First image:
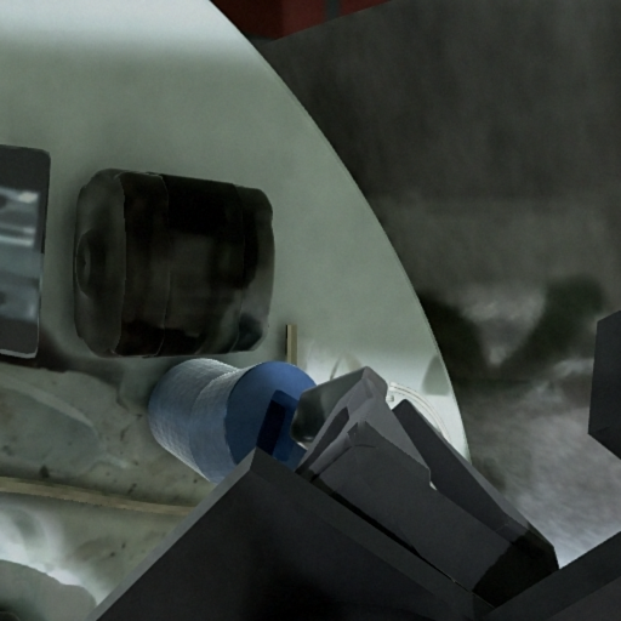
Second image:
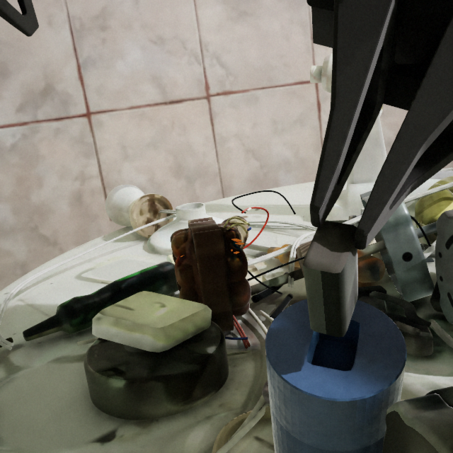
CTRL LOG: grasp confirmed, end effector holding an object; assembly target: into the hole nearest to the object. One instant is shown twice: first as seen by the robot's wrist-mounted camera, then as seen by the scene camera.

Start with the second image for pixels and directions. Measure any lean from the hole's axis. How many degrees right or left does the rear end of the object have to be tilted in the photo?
3.3° right.
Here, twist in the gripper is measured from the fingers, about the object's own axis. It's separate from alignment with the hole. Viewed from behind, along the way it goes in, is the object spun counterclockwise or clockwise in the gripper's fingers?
counterclockwise
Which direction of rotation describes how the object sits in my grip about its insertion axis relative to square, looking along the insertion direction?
Counterclockwise
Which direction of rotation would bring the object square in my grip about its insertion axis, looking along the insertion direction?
Clockwise
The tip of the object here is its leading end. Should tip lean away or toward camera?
toward
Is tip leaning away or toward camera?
away
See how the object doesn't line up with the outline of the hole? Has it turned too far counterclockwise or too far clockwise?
clockwise
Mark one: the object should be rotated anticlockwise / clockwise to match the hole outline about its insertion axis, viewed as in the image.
anticlockwise
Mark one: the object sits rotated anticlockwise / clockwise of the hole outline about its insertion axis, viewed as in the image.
clockwise
